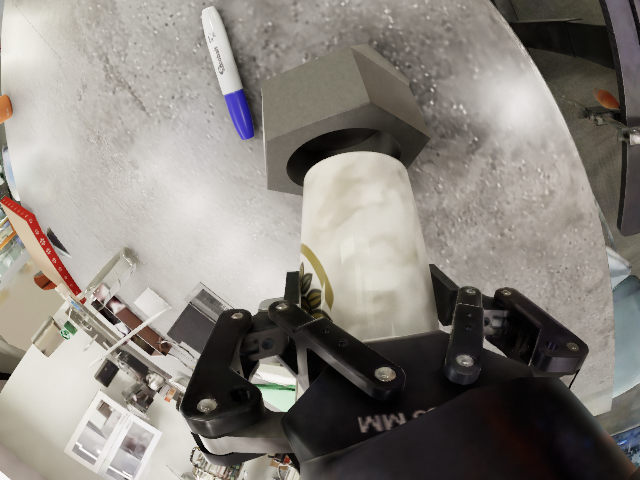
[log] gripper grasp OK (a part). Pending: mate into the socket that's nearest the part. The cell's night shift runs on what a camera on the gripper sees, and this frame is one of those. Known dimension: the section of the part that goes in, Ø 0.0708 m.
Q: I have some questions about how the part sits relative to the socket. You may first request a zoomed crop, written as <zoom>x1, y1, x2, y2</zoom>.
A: <zoom>170, 30, 530, 390</zoom>
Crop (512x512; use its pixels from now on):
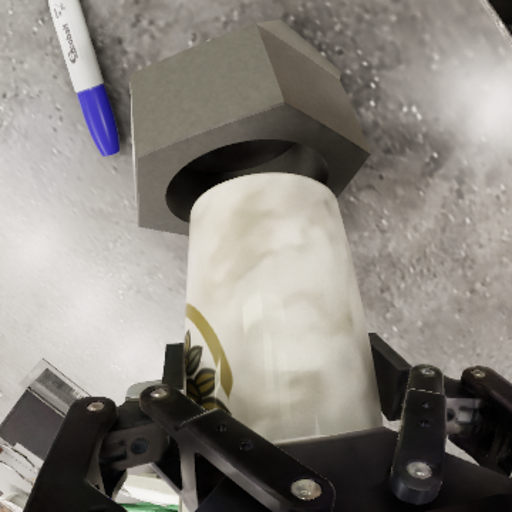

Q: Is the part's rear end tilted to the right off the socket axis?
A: No

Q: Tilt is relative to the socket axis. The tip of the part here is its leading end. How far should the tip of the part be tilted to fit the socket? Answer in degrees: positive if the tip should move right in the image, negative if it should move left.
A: -6°
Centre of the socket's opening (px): [248, 190]
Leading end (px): [263, 208]
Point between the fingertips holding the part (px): [270, 351]
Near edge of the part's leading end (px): [256, 171]
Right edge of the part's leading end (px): [334, 201]
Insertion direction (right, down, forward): [-0.15, -0.95, 0.28]

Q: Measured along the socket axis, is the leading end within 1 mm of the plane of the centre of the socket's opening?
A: No
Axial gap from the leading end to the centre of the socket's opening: 11 mm
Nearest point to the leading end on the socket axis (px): [252, 211]
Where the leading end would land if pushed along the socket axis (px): [259, 188]
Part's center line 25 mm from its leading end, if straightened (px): [274, 259]
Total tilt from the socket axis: 6°
